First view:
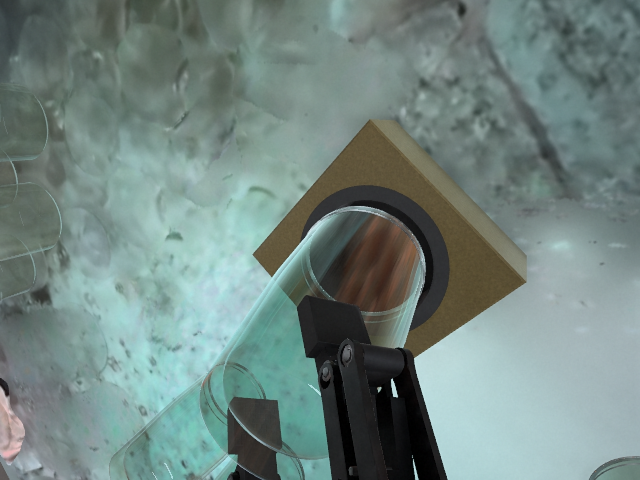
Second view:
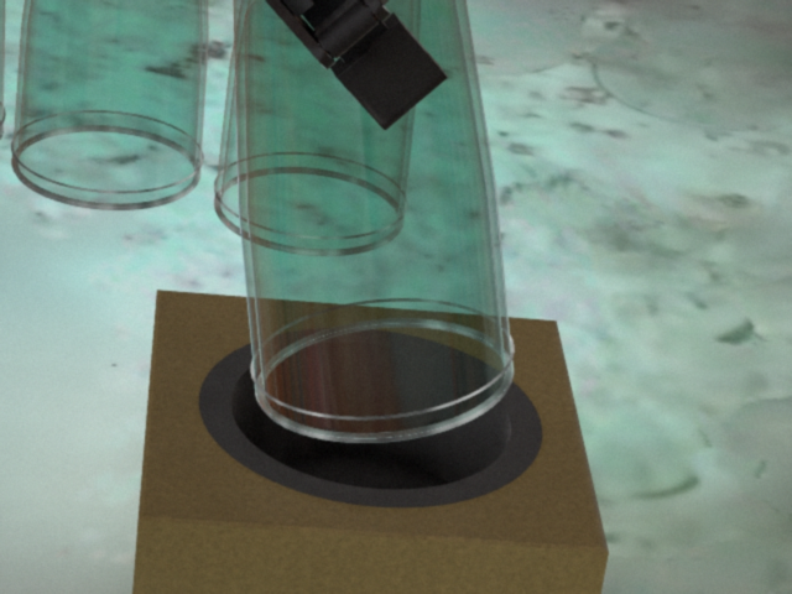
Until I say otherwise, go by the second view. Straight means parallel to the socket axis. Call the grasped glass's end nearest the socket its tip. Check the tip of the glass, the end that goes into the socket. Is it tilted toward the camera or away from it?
Toward the camera

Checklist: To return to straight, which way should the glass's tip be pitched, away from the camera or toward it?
The tip should be pitched 2° away from the camera.

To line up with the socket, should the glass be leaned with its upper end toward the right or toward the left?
Its upper end should be leaned toward the right.

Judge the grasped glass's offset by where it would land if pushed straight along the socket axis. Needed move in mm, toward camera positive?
-3.3 mm

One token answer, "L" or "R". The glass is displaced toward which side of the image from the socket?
R

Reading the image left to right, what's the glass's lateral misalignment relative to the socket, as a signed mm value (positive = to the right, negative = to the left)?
+2.3 mm
